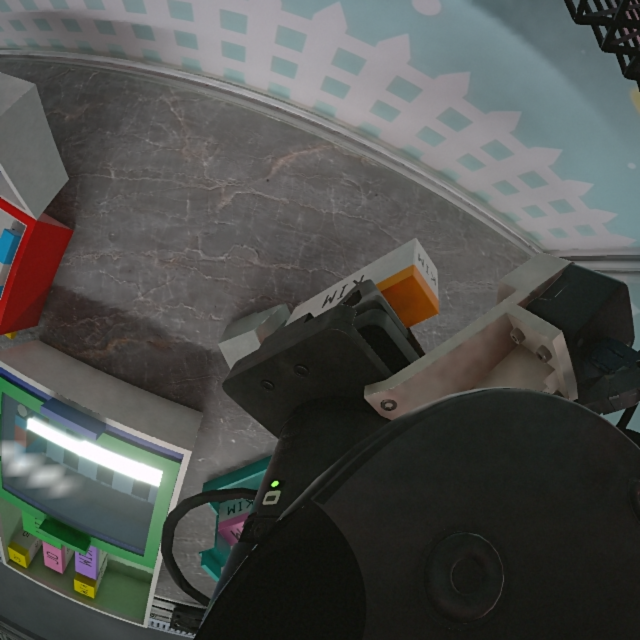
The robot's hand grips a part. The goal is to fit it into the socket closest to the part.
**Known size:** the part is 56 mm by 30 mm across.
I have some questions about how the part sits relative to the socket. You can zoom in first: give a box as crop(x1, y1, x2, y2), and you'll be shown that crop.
crop(200, 200, 470, 470)
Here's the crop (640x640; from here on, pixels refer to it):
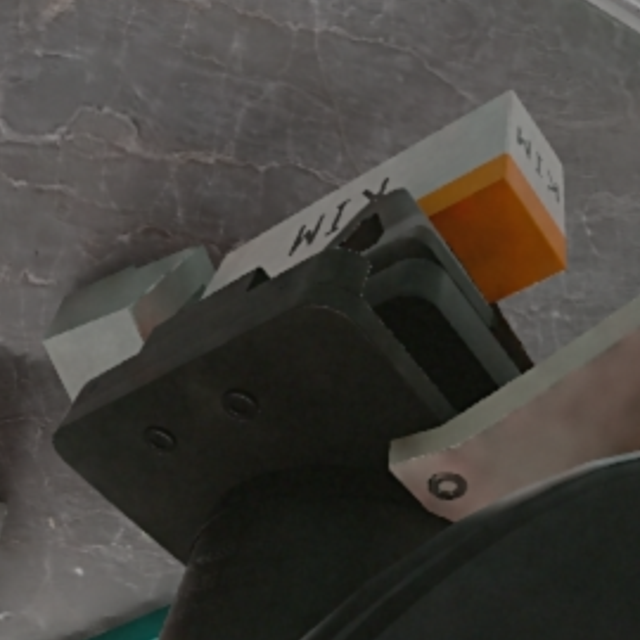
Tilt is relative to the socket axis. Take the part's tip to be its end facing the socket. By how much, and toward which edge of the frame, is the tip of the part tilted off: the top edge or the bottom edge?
5.3° toward the bottom edge
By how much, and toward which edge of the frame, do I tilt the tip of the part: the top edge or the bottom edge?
5.3° toward the top edge
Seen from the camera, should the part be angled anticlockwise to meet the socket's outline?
No
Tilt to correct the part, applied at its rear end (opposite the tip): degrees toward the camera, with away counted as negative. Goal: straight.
-21.3°
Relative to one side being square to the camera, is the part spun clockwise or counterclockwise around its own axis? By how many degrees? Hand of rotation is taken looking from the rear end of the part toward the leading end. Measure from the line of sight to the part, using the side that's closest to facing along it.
counterclockwise, 24.3°
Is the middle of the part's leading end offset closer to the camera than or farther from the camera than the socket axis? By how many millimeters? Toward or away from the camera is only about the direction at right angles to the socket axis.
Hard to tell from this view: somewhere between 7.0 mm closer and 4.0 mm farther. A closer look or another angle would help.
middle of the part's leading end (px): [227, 331]
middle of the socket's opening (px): [203, 348]
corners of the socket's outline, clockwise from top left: [204, 282], [239, 361], [203, 427], [158, 332]
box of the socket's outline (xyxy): [158, 282, 239, 427]
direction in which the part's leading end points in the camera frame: [-0.73, 0.39, 0.56]
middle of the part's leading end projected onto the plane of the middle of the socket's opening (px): [197, 342]
